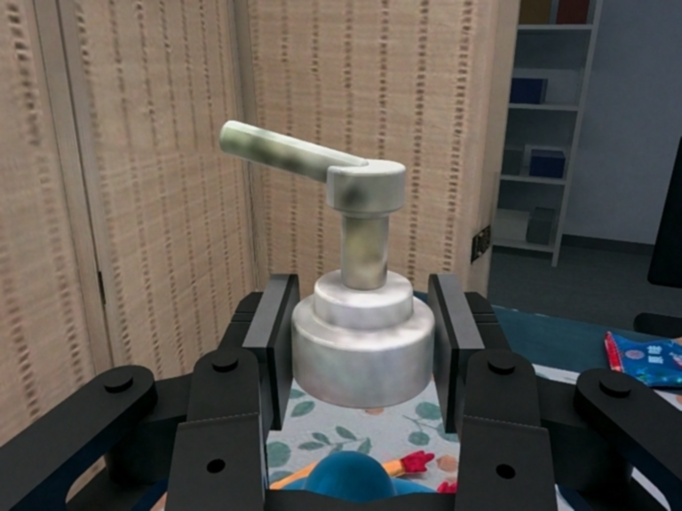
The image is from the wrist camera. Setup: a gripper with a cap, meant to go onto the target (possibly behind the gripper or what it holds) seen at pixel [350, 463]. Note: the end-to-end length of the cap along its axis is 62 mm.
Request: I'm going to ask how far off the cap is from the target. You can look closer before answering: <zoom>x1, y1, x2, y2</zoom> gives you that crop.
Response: <zoom>180, 101, 590, 511</zoom>
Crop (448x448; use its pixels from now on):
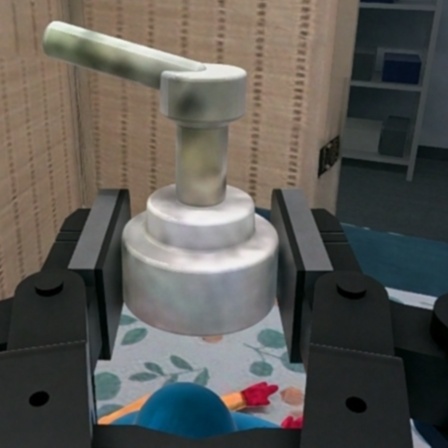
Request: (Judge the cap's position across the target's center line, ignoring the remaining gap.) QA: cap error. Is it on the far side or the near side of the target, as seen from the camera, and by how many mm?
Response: Near side, 11.2 mm
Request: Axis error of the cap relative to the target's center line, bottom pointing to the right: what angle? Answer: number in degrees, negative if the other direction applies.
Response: 1
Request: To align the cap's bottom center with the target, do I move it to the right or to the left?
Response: Left
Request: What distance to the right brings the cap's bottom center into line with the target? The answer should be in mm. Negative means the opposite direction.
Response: -2.1
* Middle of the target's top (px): x=186, y=395
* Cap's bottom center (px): x=198, y=293
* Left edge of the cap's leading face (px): x=122, y=290
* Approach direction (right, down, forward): [-0.02, 0.94, 0.34]
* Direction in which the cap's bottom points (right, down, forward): [-0.01, 0.94, 0.33]
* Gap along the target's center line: 40.3 mm
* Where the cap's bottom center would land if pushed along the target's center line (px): x=192, y=426
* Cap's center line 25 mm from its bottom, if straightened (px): x=202, y=195
